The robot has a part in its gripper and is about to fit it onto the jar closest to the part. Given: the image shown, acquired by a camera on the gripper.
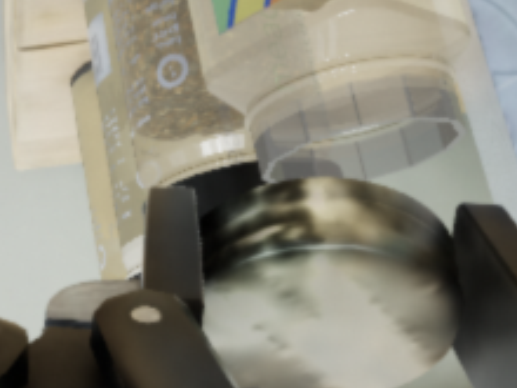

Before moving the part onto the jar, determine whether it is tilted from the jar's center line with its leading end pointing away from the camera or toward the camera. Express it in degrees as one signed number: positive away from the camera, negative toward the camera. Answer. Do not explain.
27

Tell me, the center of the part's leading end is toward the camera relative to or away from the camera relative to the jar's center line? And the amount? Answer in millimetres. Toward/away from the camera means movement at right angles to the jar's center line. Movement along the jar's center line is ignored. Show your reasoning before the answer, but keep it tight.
Leading end at (314, 269), jar at (363, 155)
Gap along the axis ≈ 22.3 mm
Pushed straight on, it lands at (284, 136)
Its miss has a component of 36.3 px toward the camera
Scale that way ≈ 1.59 px/mm
Offset = 36.3 / 1.59 = 22.8 mm
Answer: Toward, 22.8 mm

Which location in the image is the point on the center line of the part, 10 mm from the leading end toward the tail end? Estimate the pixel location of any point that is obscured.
(319, 323)

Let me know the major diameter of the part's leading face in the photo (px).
280 px

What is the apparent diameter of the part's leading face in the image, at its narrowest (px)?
170 px

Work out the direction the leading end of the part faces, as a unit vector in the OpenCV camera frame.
[-0.01, -0.67, 0.74]

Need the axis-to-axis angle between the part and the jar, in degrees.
27 degrees
